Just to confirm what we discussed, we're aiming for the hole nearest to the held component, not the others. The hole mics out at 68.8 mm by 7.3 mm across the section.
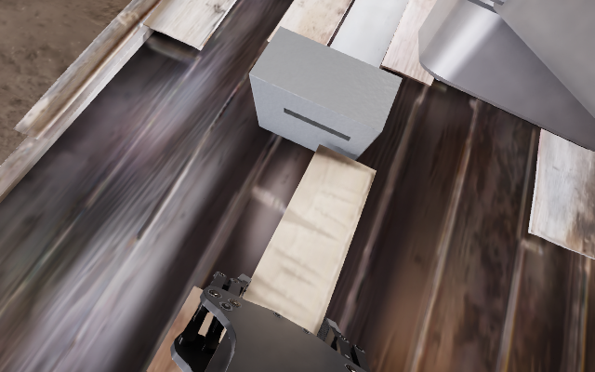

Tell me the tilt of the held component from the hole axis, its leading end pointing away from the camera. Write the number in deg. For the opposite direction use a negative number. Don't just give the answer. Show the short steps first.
If it were straight, the held component would be seen about 62° from end-on
It's seen about 56° from end-on
Its rear end leans 62 - 56 = 6° closer to the camera, so its leading end points farther from the camera
So: 6
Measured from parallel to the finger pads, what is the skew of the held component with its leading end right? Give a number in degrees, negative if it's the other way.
-1
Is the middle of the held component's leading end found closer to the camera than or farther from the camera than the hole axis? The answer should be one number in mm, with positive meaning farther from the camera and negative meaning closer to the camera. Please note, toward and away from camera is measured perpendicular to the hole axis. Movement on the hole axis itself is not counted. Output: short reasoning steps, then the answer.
Leading end at [347, 157], hole at [316, 124]
Gap along the axis ≈ 7.1 mm
Pushed straight in, it lands at [349, 152]
Its miss has a component of 12.0 px farther from the camera
Scale that way ≈ 0.54 px/mm
Offset = 12.0 / 0.54 = 22.2 mm
So: 22.2
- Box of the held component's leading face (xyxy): [319, 143, 376, 171]
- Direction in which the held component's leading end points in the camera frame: [0.42, -0.83, 0.36]
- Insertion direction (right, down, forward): [0.42, -0.87, 0.26]
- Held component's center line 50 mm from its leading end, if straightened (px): [329, 201]
